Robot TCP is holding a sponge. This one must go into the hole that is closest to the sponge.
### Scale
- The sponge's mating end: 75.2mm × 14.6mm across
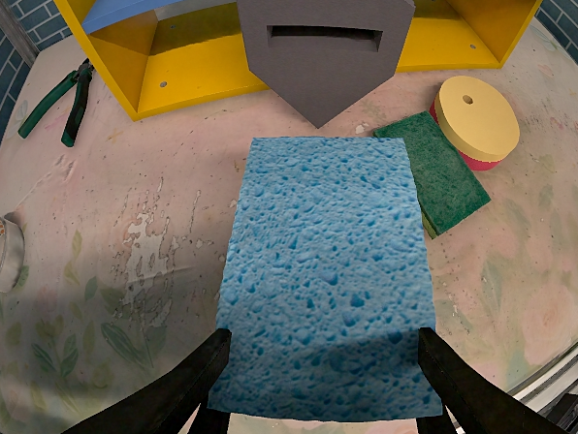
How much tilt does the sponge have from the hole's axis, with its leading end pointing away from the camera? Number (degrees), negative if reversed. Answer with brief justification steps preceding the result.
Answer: If it were straight, the sponge would be seen about 58° from end-on
It's seen about 45° from end-on
Its tail end leans 58 - 45 = 13° closer to the camera, so its leading end points farther from the camera
Final answer: 13
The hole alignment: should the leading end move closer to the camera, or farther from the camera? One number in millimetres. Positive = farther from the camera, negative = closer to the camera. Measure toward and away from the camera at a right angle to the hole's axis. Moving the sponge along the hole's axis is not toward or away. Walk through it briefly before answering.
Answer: Leading end at [327, 145], hole at [324, 37]
Gap along the axis ≈ 94.3 mm
Pushed straight in, it lands at [327, 33]
Its miss has a component of 4.7 px closer to the camera
Scale that way ≈ 1.1 px/mm
Offset = 4.7 / 1.1 = 4.3 mm
Final answer: 4.3
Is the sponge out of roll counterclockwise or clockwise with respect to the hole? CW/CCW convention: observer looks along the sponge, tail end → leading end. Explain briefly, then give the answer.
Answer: Across its leading end, its midline runs from [254, 146] to [401, 146]
Matched to the hole, that would run from [253, 142] to [400, 149]
So it's rolled about 4° counterclockwise
Final answer: counterclockwise
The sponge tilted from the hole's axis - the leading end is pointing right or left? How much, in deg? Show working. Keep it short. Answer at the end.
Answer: Leading end at [327, 145]
50 mm back along its center line: [327, 235]
If it were straight, that would be at [327, 244]
The difference has a component of 0.8 px left
At about 2.41 px/mm, that's 0.8 / 2.41 = 0.3 mm
Its tail end leans asin(0.3 / 50) = 0° that way
Final answer: 0°
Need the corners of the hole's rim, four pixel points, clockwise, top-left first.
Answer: [266, 25], [383, 30], [377, 52], [268, 47]
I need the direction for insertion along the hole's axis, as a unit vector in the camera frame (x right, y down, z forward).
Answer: [0.02, -0.90, 0.43]
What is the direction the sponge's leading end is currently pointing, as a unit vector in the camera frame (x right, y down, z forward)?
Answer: [0.03, -0.79, 0.62]
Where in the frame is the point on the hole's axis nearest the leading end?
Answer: [323, 149]
